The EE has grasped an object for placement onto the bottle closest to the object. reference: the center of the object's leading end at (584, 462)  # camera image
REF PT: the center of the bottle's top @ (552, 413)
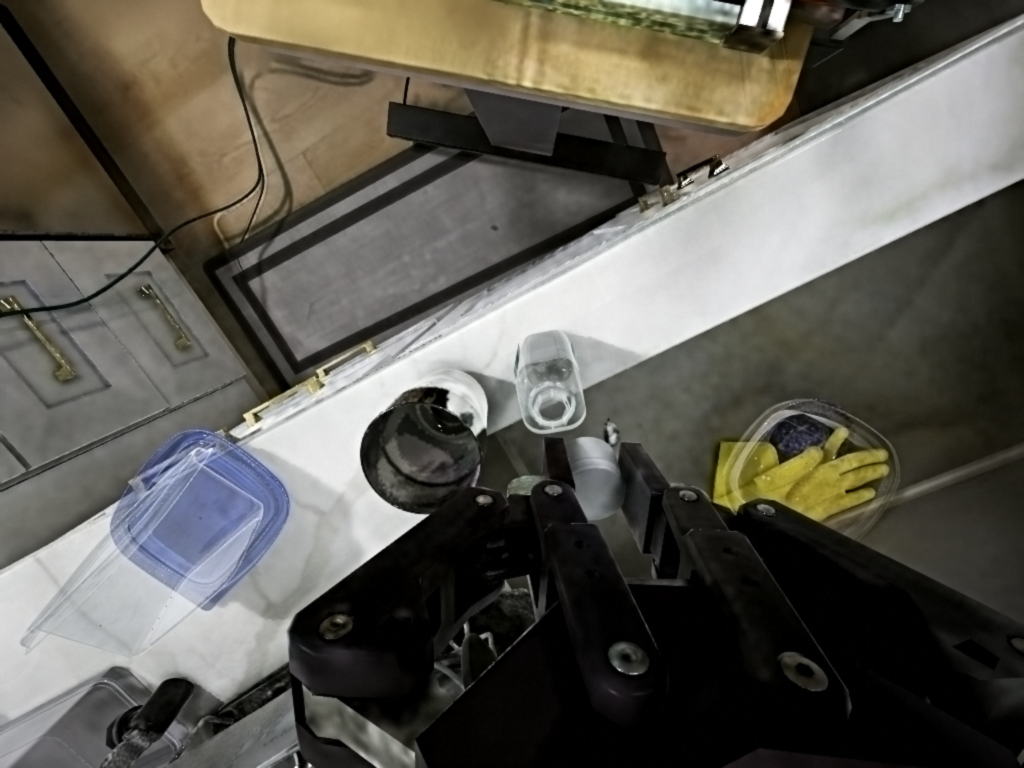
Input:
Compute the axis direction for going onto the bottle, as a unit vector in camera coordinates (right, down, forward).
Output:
[0.05, -0.29, 0.95]

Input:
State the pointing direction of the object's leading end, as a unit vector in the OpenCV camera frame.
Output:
[0.00, -0.44, 0.90]

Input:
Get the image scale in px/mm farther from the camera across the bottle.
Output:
1.9

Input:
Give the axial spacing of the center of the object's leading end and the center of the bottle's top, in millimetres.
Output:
52.9

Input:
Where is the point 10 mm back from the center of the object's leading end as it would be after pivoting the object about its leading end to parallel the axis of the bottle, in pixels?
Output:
(587, 475)

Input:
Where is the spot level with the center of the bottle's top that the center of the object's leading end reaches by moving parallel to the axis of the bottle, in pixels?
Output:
(573, 412)

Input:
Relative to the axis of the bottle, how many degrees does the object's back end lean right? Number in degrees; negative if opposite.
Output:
0.9

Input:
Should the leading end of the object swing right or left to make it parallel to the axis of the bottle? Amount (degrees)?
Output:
0.9° right

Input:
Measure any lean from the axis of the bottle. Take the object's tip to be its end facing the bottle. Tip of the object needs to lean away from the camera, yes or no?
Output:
Yes

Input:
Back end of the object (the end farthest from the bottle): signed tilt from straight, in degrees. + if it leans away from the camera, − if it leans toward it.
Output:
9.6°
